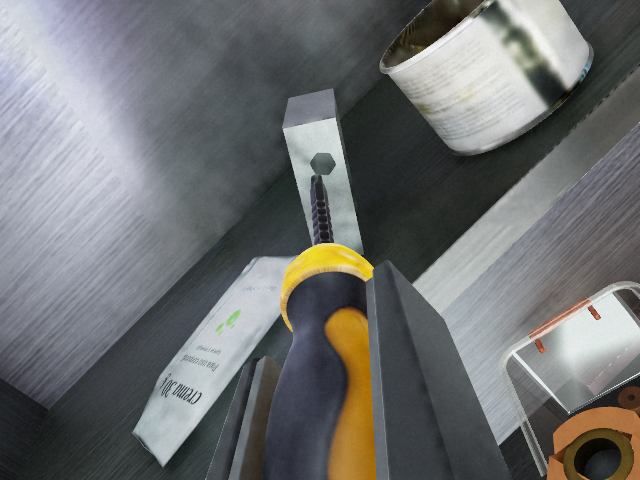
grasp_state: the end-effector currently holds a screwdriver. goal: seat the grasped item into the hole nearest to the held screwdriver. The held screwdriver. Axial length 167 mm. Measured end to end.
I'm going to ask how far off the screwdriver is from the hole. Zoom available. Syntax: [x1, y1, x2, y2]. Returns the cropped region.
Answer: [240, 120, 340, 220]
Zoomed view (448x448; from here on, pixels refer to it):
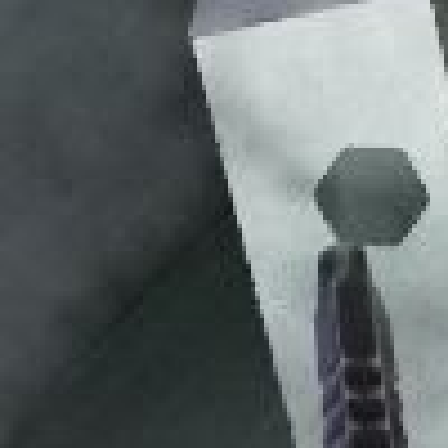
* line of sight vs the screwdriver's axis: 25°
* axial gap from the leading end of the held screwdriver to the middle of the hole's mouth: 4.7 mm
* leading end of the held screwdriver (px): (343, 247)

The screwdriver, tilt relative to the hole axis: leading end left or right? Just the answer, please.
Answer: left

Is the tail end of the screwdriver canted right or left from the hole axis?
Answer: right
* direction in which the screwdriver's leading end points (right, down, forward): [-0.05, -0.52, 0.86]
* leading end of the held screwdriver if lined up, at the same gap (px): (371, 216)

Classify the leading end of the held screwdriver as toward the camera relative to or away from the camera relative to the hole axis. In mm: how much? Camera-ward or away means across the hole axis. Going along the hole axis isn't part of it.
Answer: away, 2.8 mm
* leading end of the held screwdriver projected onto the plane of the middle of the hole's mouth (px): (343, 227)
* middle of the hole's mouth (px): (371, 196)

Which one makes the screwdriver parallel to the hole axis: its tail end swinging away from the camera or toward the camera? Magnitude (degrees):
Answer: toward, 4°

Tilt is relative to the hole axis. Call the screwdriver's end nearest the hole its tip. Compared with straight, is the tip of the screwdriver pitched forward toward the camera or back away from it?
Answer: The tip is pitched forward toward the camera.
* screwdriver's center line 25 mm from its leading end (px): (359, 385)
